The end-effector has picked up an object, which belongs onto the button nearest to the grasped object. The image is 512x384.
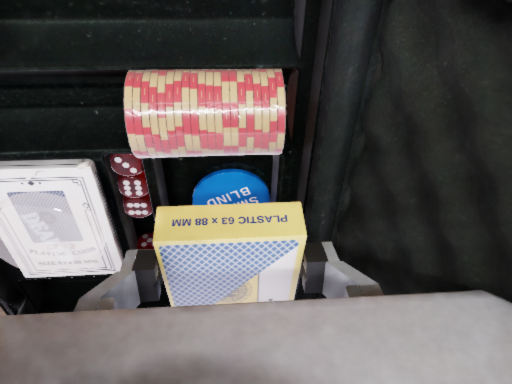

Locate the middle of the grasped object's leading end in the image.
(231, 258)

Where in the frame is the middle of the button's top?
(231, 202)

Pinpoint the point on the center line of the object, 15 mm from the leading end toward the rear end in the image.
(232, 283)

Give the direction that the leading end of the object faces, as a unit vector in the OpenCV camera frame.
[-0.07, -0.74, 0.67]

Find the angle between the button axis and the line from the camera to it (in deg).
44°

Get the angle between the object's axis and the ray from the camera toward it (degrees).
57°

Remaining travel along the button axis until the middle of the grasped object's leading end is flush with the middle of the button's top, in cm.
4.7 cm

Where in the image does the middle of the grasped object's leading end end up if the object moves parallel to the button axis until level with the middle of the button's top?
(229, 197)

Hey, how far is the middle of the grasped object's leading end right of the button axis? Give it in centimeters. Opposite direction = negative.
-0.1

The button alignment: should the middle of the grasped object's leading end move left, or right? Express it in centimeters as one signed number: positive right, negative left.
0.1

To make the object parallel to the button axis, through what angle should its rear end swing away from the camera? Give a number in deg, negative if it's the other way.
-6

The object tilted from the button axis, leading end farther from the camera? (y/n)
No

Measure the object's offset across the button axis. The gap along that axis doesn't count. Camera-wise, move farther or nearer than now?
Farther
